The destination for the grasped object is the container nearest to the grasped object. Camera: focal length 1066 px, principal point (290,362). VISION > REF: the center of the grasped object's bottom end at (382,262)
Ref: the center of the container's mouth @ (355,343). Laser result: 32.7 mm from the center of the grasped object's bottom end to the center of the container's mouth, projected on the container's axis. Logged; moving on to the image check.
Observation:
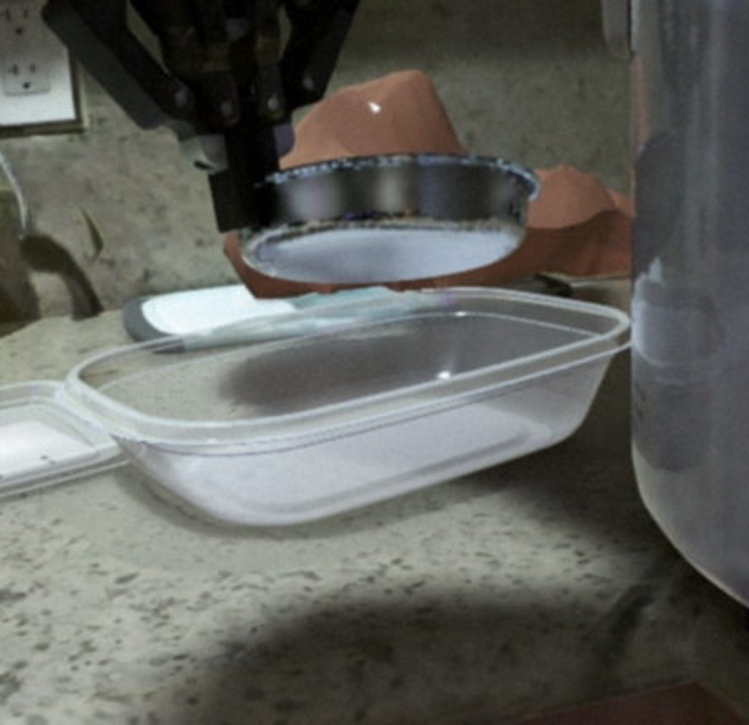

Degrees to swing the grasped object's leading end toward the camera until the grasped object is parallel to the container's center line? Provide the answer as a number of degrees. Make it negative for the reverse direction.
-19
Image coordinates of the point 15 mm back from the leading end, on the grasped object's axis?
(380,227)
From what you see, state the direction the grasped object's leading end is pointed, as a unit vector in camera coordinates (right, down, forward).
[0.05, 0.99, -0.09]
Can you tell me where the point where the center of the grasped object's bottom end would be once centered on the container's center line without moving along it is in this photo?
(350,266)
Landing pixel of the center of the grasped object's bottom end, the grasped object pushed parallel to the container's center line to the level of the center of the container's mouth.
(387,337)
